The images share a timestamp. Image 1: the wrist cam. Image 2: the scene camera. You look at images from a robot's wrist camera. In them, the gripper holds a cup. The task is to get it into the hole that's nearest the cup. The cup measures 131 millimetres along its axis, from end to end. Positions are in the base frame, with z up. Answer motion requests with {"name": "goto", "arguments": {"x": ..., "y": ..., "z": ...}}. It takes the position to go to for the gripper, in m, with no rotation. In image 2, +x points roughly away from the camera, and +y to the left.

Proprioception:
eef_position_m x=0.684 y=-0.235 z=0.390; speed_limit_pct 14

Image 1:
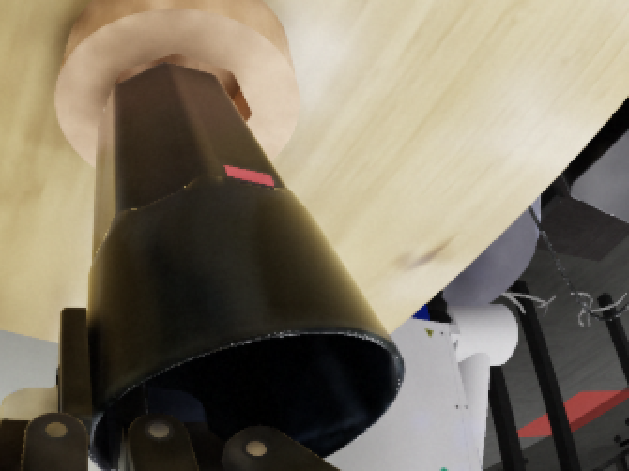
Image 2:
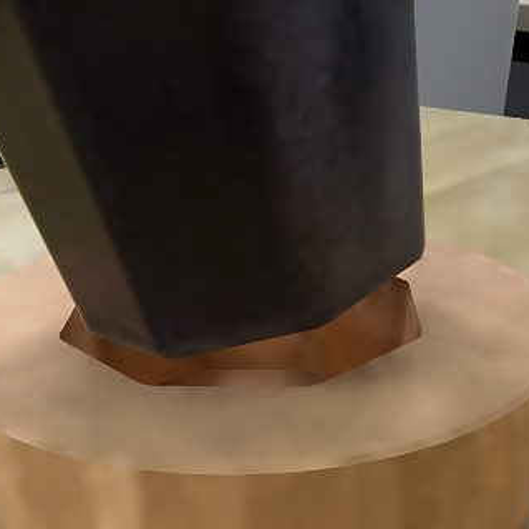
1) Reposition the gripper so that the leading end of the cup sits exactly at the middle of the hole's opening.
{"name": "goto", "arguments": {"x": 0.689, "y": -0.233, "z": 0.382}}
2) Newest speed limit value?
14%
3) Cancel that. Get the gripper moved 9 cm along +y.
{"name": "goto", "arguments": {"x": 0.684, "y": -0.145, "z": 0.390}}
